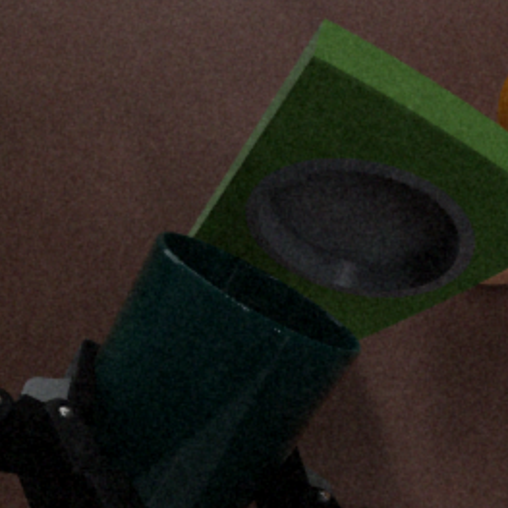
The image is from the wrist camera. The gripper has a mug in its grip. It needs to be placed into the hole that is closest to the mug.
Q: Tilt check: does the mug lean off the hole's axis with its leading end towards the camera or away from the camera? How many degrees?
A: 34° towards
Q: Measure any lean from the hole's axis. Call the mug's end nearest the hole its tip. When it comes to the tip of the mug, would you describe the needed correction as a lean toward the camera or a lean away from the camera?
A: Away
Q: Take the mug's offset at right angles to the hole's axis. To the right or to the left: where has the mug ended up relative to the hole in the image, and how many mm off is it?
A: To the left, 27.3 mm
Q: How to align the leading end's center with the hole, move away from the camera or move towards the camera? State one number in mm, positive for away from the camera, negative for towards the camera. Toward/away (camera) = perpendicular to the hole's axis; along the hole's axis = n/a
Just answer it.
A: 17.7
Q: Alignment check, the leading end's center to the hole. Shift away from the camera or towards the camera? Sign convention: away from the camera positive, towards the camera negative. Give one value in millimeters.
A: 17.7
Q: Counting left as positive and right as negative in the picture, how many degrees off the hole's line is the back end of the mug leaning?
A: 15°
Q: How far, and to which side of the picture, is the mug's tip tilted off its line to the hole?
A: 15° to the right
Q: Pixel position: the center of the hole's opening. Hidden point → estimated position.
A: (357, 239)
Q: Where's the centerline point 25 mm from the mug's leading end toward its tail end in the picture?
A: (222, 354)
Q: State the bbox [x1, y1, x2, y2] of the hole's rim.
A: [259, 170, 460, 291]
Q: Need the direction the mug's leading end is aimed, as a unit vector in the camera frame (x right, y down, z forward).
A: [0.48, -0.87, -0.12]
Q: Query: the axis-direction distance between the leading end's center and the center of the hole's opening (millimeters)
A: 37.5
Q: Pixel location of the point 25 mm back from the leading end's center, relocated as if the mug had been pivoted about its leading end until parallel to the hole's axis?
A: (238, 362)
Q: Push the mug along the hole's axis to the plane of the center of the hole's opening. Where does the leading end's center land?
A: (291, 194)
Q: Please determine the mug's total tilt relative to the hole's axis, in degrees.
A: 37
